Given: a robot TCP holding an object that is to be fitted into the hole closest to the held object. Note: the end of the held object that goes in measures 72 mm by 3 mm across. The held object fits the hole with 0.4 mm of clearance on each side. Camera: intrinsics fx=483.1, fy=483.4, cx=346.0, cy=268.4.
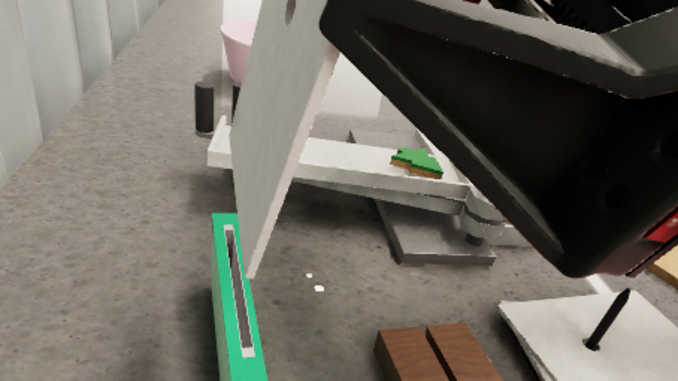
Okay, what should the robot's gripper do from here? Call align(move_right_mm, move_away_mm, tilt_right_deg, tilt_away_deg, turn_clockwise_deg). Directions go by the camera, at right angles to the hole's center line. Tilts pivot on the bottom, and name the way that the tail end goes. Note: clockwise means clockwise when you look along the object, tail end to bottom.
align(0.3, 0.0, -10, 12, 0)
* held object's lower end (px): (239, 199)
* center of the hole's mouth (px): (236, 280)
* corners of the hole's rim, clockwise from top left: (224, 230), (233, 230), (252, 347), (241, 348)
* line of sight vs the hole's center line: 50°
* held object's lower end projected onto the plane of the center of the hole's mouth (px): (236, 280)
